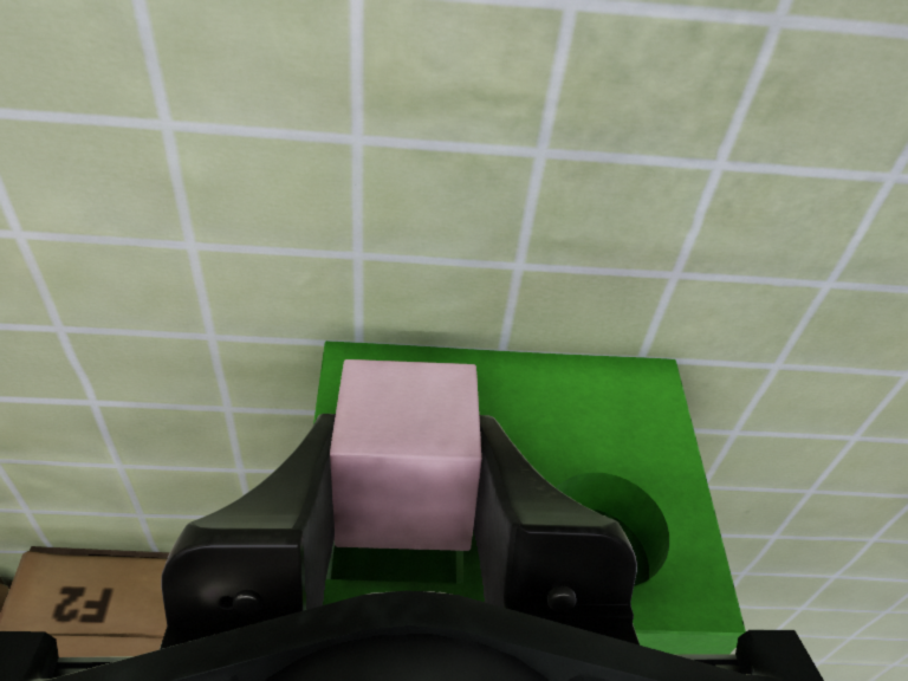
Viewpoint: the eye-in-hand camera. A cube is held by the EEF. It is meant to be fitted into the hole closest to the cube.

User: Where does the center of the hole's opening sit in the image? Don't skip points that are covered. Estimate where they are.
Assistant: [397, 519]

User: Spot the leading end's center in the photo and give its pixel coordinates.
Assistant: [405, 497]

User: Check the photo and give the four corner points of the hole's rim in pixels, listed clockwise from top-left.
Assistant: [337, 461], [461, 466], [463, 583], [324, 579]

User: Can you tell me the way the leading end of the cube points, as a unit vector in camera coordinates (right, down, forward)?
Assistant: [-0.06, 0.79, 0.61]

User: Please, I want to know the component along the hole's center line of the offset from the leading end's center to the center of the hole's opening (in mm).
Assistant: 4.9

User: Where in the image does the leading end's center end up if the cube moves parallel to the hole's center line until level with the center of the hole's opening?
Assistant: [404, 506]

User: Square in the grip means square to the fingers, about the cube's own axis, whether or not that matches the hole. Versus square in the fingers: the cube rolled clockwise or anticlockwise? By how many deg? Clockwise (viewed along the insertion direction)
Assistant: 1 degree clockwise

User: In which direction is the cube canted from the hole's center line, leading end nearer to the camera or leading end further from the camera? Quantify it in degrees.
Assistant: 10 degrees nearer

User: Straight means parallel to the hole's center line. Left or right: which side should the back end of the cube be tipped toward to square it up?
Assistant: Right

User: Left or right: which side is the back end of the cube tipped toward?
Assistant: Left

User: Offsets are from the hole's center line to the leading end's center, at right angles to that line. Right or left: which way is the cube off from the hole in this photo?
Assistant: It's off to the right.

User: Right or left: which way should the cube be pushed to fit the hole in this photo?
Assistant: It should be pushed to the left.

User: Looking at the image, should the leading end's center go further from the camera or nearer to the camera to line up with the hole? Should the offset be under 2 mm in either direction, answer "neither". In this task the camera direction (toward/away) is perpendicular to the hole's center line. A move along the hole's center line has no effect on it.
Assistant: Nearer

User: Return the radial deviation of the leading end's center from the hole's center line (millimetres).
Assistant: 4.3
